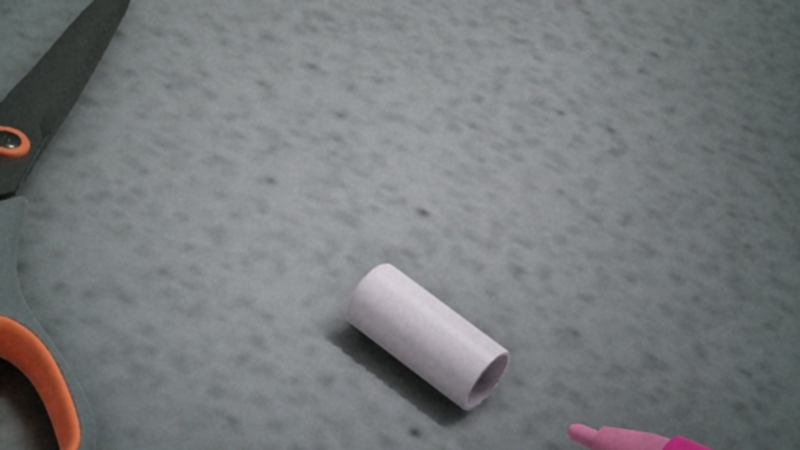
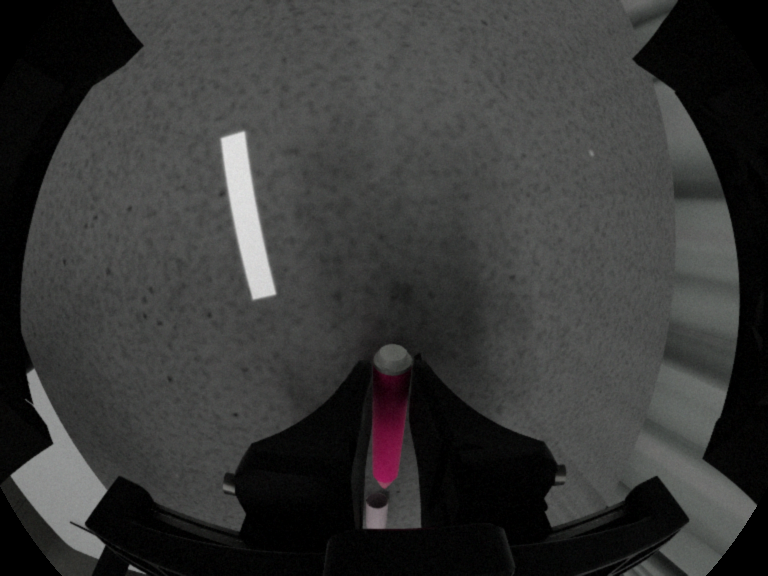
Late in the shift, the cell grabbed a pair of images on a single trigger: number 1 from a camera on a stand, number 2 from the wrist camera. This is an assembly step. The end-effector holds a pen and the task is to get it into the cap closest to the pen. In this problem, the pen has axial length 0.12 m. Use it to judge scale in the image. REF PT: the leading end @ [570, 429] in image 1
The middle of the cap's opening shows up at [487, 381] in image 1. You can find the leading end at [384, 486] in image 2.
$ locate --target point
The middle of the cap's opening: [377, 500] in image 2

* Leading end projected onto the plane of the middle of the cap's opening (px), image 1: [487, 367]
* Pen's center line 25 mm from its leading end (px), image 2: [385, 470]
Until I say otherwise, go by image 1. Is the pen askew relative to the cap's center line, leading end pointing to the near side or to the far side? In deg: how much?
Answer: 7° to the far side
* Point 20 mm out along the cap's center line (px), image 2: [377, 484]
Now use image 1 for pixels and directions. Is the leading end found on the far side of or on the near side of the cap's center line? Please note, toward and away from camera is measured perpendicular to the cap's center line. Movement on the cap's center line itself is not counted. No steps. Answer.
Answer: Near side
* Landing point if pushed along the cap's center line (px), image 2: [383, 506]
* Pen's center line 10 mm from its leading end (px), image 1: [611, 447]
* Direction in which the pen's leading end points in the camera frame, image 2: [-0.03, 0.89, 0.45]
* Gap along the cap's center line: 23.1 mm
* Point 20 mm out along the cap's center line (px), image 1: [557, 434]
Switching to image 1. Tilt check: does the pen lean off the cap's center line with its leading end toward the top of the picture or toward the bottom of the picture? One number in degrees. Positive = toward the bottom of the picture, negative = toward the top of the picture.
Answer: 13
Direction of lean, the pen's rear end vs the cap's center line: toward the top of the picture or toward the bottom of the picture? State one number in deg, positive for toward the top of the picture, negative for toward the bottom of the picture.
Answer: 13
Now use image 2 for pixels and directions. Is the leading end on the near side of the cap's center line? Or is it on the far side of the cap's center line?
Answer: Near side
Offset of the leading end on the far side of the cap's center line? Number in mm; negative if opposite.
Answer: -5.0
